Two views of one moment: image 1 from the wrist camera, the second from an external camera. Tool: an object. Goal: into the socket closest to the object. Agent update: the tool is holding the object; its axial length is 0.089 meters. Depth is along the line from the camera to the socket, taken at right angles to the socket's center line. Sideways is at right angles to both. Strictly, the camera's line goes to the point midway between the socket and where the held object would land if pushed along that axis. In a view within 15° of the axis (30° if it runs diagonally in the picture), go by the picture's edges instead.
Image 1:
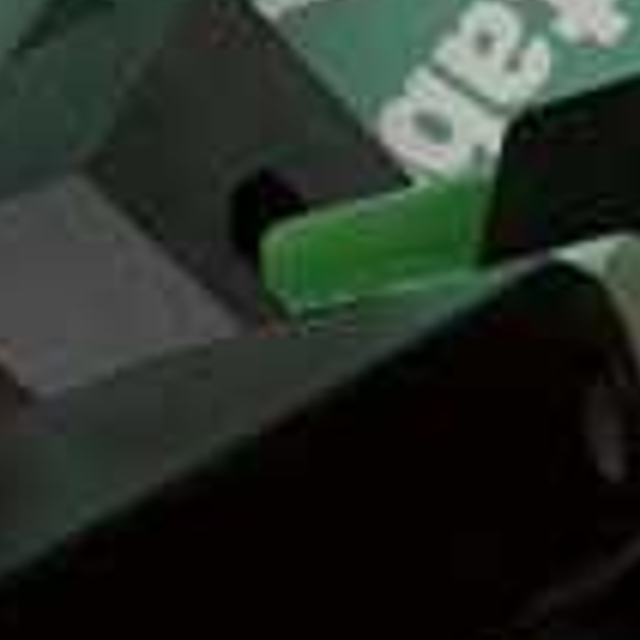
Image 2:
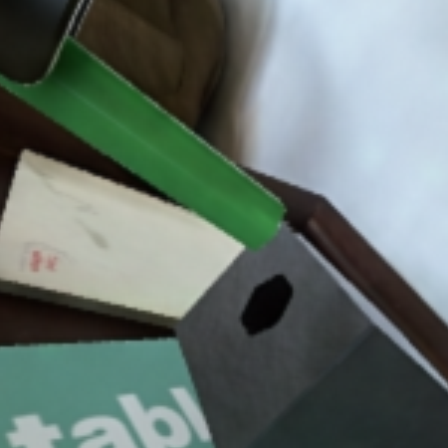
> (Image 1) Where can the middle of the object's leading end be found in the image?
(287, 266)
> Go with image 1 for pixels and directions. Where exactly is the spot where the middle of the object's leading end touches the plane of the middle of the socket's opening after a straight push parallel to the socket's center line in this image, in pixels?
(213, 284)
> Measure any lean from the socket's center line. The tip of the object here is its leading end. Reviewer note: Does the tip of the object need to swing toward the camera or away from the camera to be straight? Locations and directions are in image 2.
The tip needs to swing 7.1° away from the camera.
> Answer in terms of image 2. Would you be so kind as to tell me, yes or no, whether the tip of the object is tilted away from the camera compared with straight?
No
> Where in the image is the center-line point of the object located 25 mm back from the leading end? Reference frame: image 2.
(94, 102)
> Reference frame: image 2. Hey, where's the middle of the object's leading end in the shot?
(267, 226)
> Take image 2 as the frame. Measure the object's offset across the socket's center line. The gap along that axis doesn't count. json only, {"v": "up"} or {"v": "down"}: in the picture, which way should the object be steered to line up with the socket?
{"v": "down"}
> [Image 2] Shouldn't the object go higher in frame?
No
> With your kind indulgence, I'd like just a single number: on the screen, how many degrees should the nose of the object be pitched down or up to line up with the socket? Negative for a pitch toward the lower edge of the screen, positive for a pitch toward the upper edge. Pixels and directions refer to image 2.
-5.9°
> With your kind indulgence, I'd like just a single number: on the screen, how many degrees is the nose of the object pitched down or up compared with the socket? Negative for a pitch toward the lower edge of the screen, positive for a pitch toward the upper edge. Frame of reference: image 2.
+5.9°
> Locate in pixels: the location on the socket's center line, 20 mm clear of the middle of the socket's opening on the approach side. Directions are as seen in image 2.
(170, 235)
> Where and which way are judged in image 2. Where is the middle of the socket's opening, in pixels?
(265, 304)
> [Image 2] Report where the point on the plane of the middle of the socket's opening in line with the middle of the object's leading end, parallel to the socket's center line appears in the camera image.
(314, 268)
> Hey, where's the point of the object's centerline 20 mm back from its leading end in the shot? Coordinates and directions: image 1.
(460, 223)
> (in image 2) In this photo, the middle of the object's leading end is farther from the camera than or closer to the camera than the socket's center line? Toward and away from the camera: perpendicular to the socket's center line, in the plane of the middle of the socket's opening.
closer
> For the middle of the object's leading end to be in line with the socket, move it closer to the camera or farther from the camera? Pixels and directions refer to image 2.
farther
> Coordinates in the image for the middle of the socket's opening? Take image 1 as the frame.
(270, 225)
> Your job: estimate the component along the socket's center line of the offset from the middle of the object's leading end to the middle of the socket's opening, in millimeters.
11 mm
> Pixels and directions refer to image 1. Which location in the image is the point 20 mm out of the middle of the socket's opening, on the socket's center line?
(405, 188)
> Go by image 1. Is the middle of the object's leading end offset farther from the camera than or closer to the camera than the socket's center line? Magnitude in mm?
closer, 10 mm
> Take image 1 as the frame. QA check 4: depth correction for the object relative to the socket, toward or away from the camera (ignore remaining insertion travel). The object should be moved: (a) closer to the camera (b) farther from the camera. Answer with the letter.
b
